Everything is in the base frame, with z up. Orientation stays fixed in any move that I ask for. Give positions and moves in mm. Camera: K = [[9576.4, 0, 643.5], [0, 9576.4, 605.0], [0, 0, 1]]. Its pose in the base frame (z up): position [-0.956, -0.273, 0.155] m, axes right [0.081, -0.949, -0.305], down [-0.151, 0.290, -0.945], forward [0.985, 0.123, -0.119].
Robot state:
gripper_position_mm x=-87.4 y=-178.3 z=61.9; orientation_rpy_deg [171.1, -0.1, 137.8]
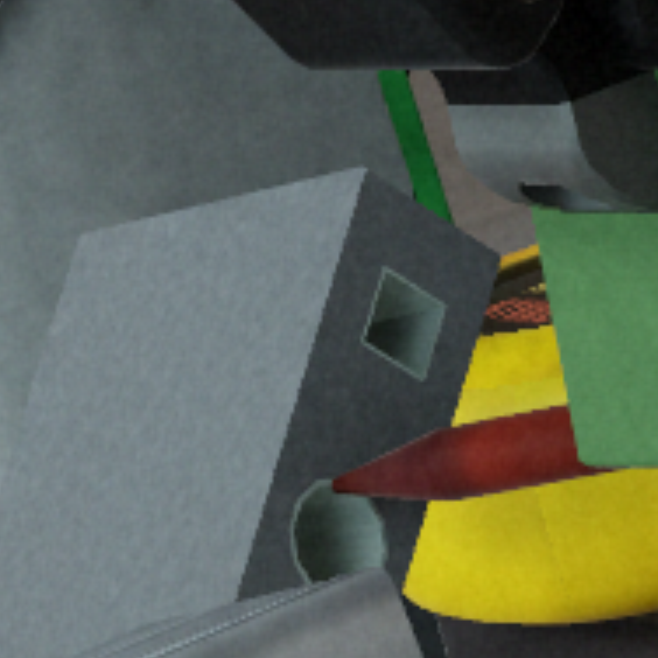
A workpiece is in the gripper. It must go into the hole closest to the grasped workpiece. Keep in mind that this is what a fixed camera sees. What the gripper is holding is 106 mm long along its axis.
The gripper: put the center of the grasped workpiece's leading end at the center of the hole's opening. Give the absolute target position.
x=-88.5 y=-177.2 z=56.9
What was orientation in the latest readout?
[171.1, -0.1, 137.8]
